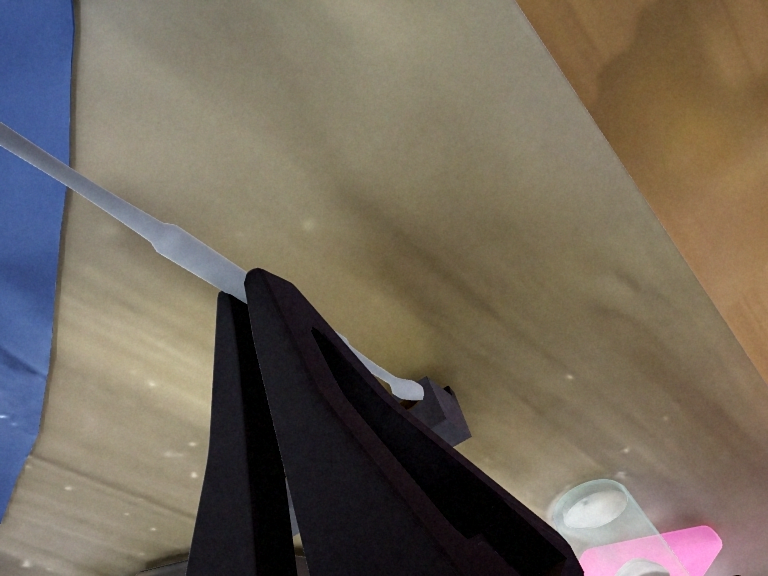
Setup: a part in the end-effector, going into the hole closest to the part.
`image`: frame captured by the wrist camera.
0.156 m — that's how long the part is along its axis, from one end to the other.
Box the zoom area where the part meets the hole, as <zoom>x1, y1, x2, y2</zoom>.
<zoom>370, 330, 510, 470</zoom>
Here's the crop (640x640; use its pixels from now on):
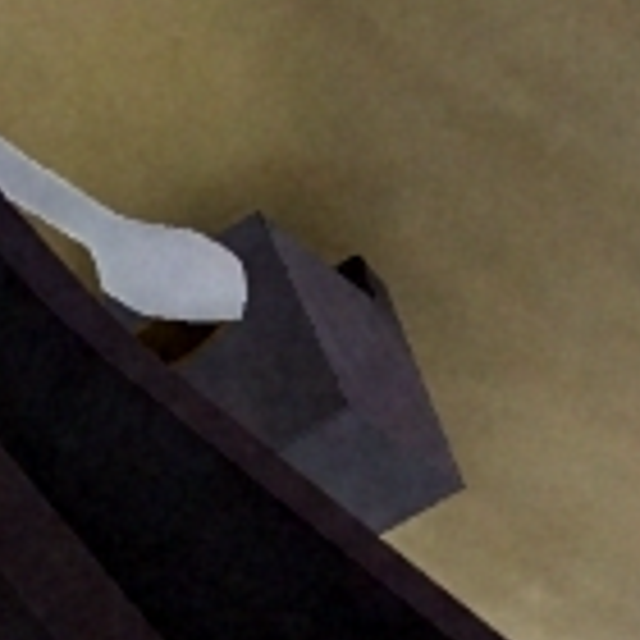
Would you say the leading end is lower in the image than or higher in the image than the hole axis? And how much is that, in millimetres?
lower, 1.8 mm
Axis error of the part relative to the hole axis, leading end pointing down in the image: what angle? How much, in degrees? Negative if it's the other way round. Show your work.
Leading end at (238, 316)
30 mm back along its center line: (35, 185)
If it were straight, that would be at (36, 177)
The difference has a component of 8.0 px down in the image
At about 16.17 px/mm, that's 8.0 / 16.17 = 0.5 mm
Its back end leans asin(0.5 / 30) = 1° that way, so its leading end points up in the image
Final answer: -1
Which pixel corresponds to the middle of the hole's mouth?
(170, 338)
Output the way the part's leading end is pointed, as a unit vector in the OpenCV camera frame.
[0.45, 0.41, 0.80]
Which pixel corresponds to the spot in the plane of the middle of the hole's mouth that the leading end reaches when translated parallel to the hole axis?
(282, 346)
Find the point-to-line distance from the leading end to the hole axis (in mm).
8.7 mm
